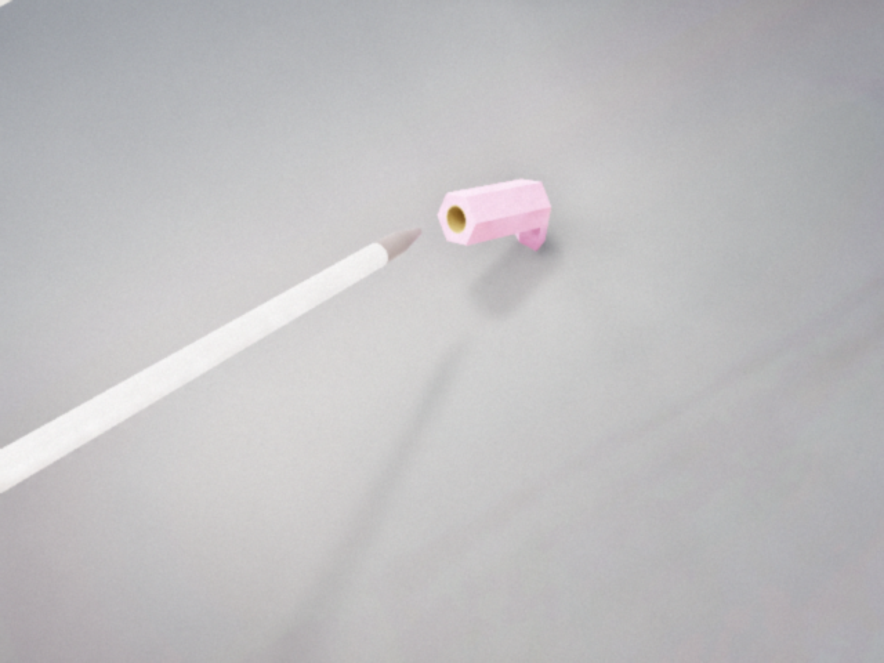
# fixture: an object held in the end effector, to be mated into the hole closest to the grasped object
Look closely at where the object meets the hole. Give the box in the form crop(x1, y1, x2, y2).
crop(290, 100, 510, 320)
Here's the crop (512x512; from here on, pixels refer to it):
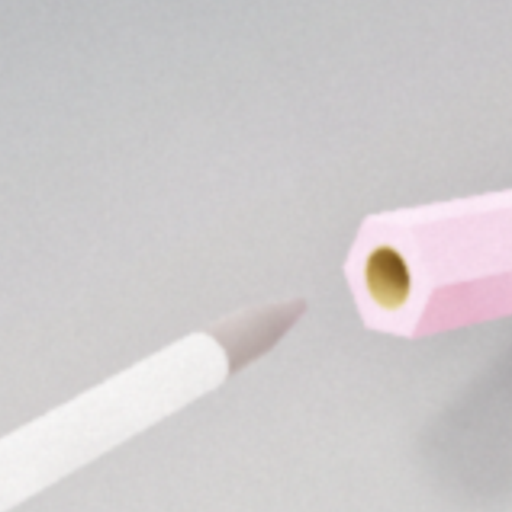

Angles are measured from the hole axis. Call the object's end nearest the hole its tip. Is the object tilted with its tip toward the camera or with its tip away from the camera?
It's tilted 9.5° with its tip away from the camera.

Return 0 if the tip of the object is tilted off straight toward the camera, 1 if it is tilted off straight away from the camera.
1

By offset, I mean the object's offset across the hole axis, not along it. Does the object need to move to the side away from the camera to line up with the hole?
Yes

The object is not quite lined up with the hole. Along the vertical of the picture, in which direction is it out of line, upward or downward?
Downward

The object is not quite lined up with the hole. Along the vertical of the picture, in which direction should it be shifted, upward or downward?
Upward

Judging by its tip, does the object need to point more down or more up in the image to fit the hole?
down

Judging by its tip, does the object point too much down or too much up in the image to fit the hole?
up
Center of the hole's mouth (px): (387, 277)
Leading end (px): (303, 303)
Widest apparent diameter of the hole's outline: 61 px
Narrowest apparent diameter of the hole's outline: 41 px
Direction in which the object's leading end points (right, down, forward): [0.56, -0.42, 0.72]
